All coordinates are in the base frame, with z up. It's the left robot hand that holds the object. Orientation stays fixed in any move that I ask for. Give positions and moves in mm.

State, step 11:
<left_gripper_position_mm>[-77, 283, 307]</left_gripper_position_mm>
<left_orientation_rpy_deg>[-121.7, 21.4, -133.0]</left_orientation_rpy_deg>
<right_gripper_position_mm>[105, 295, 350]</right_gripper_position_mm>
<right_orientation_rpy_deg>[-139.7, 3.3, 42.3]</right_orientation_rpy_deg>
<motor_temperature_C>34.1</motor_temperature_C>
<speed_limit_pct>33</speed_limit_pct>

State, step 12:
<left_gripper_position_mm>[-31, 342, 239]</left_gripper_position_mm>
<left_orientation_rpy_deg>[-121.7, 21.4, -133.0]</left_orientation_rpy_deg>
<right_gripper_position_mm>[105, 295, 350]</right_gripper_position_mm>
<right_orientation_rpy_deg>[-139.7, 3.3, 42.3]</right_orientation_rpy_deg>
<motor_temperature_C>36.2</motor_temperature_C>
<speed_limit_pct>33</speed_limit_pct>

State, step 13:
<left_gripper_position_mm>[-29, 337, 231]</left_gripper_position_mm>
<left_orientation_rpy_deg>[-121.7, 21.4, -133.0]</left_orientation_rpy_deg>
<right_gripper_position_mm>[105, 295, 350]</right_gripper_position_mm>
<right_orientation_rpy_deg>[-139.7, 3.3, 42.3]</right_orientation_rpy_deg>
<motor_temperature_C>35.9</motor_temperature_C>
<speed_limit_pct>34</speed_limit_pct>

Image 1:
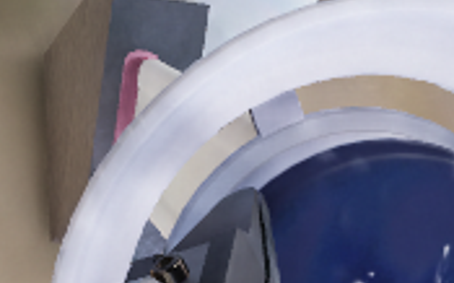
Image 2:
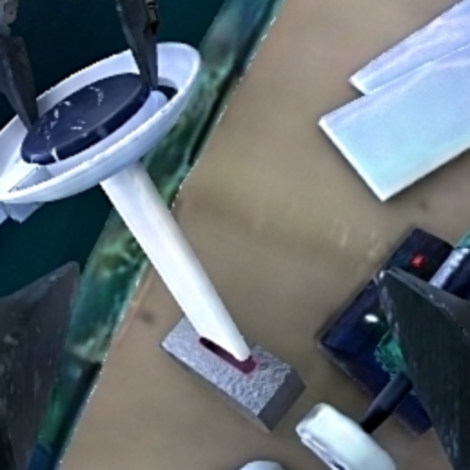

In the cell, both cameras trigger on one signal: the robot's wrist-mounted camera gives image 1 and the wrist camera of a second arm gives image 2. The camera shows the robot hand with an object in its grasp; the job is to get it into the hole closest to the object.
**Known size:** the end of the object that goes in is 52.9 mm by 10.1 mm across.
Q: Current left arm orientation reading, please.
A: [-121.7, 21.4, -133.0]

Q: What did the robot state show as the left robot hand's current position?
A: [-29, 337, 231]

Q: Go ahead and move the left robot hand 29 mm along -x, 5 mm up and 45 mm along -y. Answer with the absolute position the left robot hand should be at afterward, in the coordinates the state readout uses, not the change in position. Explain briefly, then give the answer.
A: Now at [-29, 337, 231]
Move by [-29, -45, 5]
x: -29 - 29 = -58
y: 337 - 45 = 292
z: 231 + 5 = 236
So: [-58, 292, 236]
